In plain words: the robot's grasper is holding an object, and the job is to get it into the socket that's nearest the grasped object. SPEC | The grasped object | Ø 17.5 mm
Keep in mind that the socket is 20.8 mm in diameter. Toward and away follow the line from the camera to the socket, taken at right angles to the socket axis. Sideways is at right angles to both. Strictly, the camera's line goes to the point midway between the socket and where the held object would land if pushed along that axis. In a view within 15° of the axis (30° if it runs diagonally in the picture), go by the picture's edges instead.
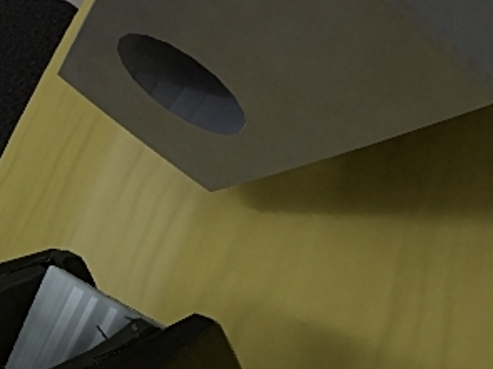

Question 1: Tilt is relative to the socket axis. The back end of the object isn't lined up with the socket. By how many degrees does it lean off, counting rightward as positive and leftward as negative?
+4°
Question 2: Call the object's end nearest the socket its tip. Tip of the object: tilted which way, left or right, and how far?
4° to the left
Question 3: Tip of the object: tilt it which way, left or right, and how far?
4° to the right
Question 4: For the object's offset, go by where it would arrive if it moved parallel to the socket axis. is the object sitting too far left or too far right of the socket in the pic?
too far right
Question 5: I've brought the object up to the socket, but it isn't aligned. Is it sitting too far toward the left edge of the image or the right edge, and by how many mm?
The right edge, 8.4 mm
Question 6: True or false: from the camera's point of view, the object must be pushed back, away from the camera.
True
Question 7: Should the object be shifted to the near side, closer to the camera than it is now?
No
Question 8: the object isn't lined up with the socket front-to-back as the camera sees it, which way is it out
forward, toward the camera
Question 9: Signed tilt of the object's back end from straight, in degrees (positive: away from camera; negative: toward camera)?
+3°
